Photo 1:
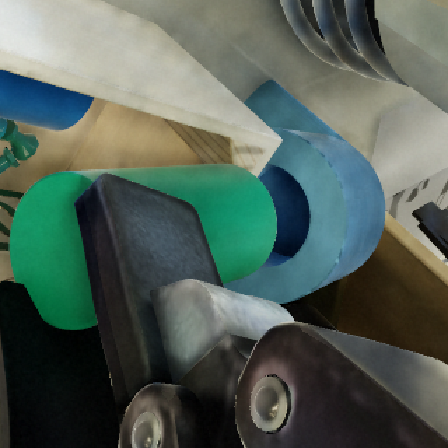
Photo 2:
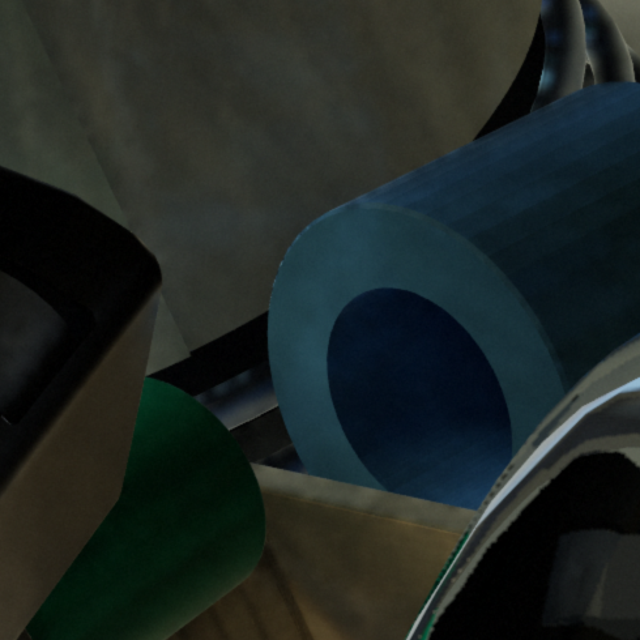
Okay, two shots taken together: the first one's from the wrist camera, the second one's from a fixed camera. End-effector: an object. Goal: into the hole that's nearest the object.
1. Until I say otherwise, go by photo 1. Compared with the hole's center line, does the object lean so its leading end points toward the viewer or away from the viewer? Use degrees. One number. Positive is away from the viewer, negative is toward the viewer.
-6.1
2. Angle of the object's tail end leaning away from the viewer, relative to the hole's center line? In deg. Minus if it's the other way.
6.1
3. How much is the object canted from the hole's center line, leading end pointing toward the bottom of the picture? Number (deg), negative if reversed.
-0.7
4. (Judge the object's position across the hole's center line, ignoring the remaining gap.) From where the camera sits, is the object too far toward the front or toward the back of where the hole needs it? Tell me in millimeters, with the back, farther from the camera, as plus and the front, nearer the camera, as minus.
-5.8 mm
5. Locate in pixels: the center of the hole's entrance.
x=260, y=214
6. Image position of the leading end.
x=226, y=221
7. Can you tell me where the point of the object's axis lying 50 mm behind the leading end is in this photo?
x=87, y=246
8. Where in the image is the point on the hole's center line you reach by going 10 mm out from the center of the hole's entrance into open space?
x=246, y=217
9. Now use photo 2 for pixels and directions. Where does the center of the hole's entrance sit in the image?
x=418, y=404
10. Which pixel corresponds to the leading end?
x=174, y=482
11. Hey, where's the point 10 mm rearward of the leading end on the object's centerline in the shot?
x=117, y=522
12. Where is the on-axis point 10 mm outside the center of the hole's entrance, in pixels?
x=361, y=435
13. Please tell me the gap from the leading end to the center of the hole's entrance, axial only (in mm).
36.3 mm
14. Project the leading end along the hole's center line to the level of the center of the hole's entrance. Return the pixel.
x=388, y=367
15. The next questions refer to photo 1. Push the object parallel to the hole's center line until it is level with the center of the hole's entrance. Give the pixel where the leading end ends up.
x=279, y=212
